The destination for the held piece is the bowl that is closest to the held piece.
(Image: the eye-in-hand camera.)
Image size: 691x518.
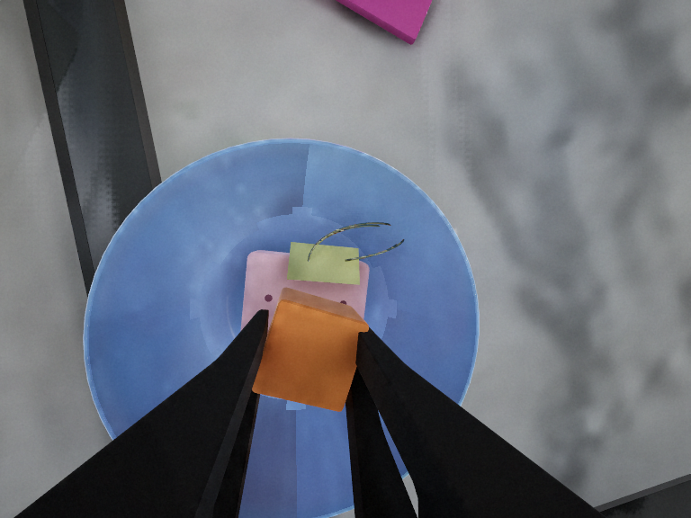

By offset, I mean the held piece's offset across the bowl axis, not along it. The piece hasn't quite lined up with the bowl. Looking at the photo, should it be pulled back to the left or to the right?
It should be pulled back to the left.

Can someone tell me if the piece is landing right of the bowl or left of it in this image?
It's landing right of it.

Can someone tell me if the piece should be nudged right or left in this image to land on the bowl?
It should be nudged left.

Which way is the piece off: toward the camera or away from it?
Toward the camera, 1.8 mm.

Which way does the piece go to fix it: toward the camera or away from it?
Away from the camera, 1.8 mm.

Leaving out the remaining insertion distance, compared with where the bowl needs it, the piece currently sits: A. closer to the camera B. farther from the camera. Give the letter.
A
